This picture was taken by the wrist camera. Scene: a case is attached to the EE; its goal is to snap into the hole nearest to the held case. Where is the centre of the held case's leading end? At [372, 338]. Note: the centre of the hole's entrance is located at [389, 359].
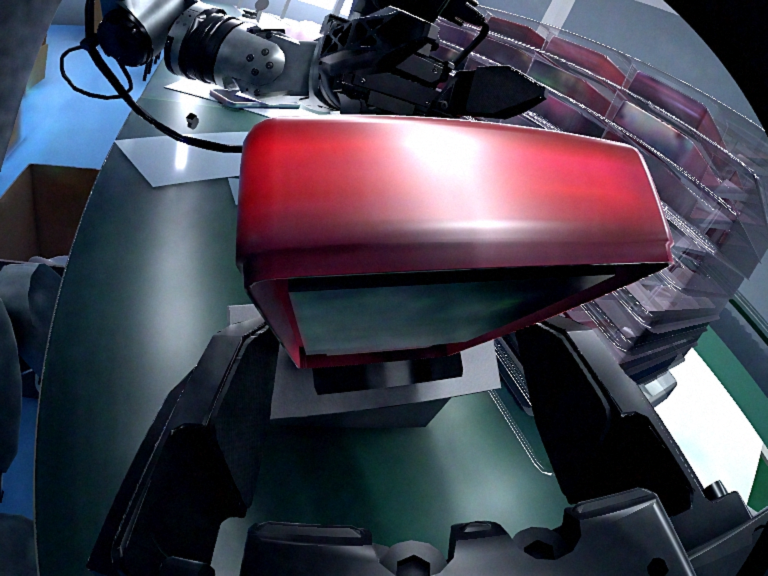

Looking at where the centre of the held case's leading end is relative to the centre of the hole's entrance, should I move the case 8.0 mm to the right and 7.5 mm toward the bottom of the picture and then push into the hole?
Not yet. Tilt the case's back end 3° to the right, pivoting on its leading end. Then make that move, and guide it straight in.
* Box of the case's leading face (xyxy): [296, 309, 445, 368]
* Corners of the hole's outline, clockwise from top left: [309, 340], [456, 326], [464, 376], [315, 395]
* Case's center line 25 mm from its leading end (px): [382, 326]
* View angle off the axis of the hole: 15°
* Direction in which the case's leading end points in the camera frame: [-0.16, 0.27, 0.95]
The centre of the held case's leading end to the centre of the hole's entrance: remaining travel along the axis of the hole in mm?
Hard to tell from nearly end-on: about 0 to 11 mm. A side view would help.
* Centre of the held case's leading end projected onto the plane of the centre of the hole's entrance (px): [369, 340]
